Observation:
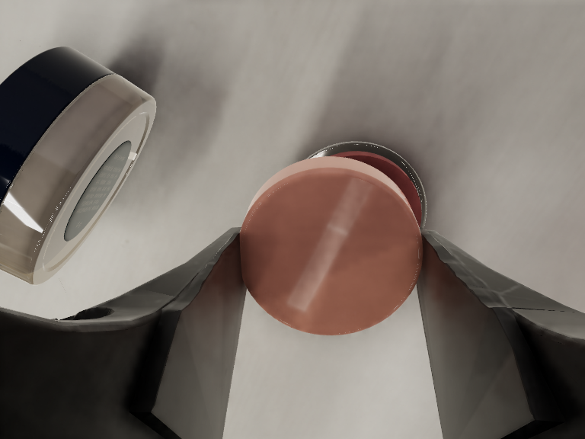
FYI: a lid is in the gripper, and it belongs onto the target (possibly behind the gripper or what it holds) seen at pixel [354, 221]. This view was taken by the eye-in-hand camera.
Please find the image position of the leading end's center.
[328, 240]
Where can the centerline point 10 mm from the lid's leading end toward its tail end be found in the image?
[328, 254]
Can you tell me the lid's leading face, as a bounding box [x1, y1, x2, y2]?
[243, 156, 416, 314]
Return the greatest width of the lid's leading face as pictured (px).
173
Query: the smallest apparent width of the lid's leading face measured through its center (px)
158
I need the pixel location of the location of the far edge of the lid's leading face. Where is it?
[348, 313]
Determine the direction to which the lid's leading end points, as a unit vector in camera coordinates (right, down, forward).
[0.07, -0.36, 0.93]
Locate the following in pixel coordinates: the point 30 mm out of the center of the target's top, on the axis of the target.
[367, 258]
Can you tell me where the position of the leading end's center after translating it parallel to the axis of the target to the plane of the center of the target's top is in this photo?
[325, 220]
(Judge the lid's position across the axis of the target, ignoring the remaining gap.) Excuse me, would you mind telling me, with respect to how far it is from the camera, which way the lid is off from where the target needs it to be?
Too near the camera
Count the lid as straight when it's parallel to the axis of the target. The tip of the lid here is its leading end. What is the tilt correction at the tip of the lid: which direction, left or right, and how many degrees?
Left, 4°
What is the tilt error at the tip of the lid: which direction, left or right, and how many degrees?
Right, 4°
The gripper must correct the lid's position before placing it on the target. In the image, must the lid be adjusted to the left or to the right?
To the right
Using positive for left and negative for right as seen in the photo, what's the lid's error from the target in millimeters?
+10.2 mm
